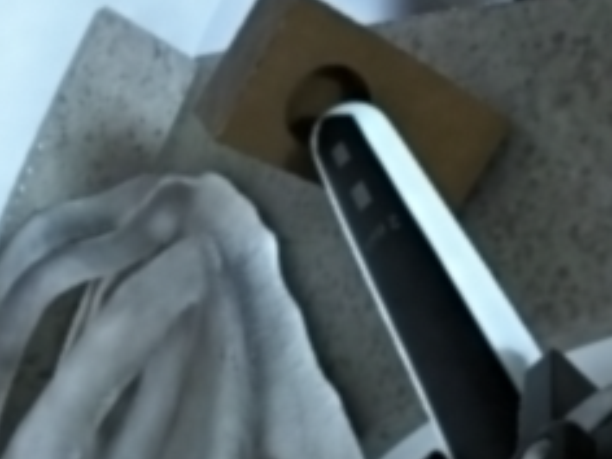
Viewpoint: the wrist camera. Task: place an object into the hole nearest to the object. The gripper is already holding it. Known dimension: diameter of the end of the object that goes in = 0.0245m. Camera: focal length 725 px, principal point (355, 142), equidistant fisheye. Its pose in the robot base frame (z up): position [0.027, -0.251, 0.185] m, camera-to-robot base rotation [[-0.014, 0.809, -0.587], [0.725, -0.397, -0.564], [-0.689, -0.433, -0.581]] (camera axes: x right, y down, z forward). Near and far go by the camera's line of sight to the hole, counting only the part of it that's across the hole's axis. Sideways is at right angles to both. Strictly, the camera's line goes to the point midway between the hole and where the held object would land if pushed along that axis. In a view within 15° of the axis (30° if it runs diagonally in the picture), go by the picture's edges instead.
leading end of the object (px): (349, 134)
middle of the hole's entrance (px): (328, 109)
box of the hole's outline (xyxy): [284, 64, 370, 152]
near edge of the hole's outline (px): (297, 81)
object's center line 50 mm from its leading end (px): (405, 240)
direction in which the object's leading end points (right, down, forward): [-0.28, -0.52, 0.81]
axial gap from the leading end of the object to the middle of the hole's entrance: 7.2 mm
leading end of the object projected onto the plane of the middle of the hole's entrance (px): (338, 125)
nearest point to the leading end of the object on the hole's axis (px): (339, 117)

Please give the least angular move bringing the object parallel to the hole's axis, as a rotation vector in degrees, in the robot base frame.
[-2, 2, 12]

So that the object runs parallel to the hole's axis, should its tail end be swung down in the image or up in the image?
up

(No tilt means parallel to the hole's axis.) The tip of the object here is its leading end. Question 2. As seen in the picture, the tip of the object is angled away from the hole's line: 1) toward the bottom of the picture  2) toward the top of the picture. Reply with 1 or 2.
2

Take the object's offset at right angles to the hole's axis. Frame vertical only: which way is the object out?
Toward the bottom

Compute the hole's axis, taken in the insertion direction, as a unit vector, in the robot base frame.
[-0.78, -0.62, 0.00]

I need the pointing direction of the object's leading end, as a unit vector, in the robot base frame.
[-0.89, -0.45, -0.06]

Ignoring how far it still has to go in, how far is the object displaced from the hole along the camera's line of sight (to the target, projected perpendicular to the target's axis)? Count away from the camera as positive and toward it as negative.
+6.5 mm

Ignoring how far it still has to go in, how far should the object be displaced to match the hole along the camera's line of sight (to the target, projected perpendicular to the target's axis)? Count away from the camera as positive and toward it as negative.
-6.5 mm
